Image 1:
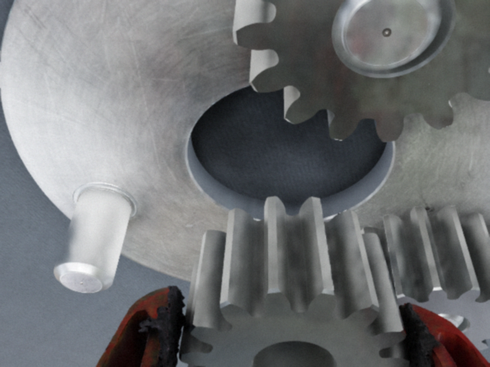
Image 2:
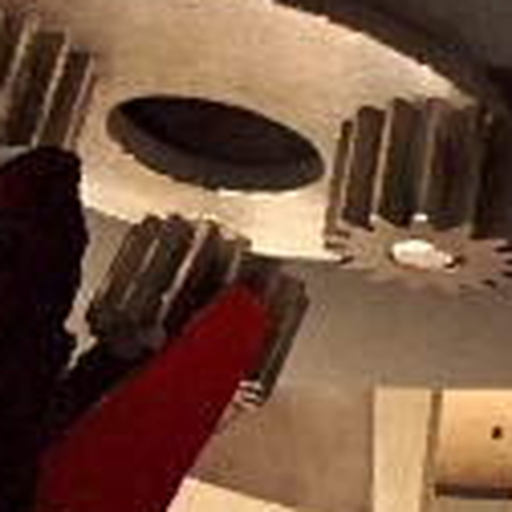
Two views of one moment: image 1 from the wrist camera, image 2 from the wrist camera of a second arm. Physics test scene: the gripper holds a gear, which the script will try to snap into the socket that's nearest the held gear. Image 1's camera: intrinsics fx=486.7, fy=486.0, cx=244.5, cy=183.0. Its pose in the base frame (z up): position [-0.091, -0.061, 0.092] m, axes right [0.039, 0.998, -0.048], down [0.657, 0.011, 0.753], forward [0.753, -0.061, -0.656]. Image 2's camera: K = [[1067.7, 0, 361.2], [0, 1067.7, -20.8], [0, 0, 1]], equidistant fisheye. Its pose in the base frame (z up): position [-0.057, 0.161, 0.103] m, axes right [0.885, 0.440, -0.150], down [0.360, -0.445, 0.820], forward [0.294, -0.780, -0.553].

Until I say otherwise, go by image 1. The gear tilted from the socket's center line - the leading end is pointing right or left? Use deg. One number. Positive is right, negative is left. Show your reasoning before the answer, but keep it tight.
Leading end at (288, 268)
20 mm back along its center line: (292, 343)
If it were straight, that would be at (289, 355)
The difference has a component of 3.2 px right
At about 5.12 px/mm, that's 3.2 / 5.12 = 0.6 mm
Its back end leans asin(0.6 / 20) = 2° that way, so its leading end points left
Answer: -2

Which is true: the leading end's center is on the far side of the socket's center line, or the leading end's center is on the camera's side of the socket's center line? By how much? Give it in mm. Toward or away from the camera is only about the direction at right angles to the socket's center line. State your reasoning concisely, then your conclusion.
Image 1: leading end at (288, 268), socket at (288, 163)
Image 2: leading end at (220, 265), socket at (213, 150)
Let g be the gap along the axis, d the offset away from image 1's camera, and s the offset to the right in image 1
s ≈ -0.3 mm
In image 1 it looks 23.9 mm out along the axis: 0.73 g + 0.69 d = 23.9
In image 2 it looks 7.2 mm across the axis (right is positive): 0.98 d + 0.21 s = 7.2
Solving: g = 25.7 mm, d = 7.4 mm
Answer: 7.4 mm to the far side

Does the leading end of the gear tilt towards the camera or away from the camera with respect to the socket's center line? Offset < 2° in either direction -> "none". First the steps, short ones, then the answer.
If it were straight, the gear would be seen about 59° from end-on
It's seen about 46° from end-on
Its back end leans 59 - 46 = 13° towards the camera, so its leading end points away from the camera
Answer: away

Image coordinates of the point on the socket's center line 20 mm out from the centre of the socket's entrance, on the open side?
(289, 228)

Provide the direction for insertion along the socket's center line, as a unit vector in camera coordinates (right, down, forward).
[0.05, -0.75, 0.66]

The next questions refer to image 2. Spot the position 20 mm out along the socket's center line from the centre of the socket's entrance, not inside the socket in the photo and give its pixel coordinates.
(194, 231)

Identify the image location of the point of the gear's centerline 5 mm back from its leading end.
(211, 284)

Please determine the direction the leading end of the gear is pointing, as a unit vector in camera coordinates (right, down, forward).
[0.34, -0.71, 0.62]

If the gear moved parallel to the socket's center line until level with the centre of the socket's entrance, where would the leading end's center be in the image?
(243, 160)

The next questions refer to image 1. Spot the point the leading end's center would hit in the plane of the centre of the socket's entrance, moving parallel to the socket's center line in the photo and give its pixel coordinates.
(287, 183)

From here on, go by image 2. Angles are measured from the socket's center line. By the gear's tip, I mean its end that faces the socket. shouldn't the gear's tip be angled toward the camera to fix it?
yes

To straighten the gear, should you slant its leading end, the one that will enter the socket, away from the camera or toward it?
toward
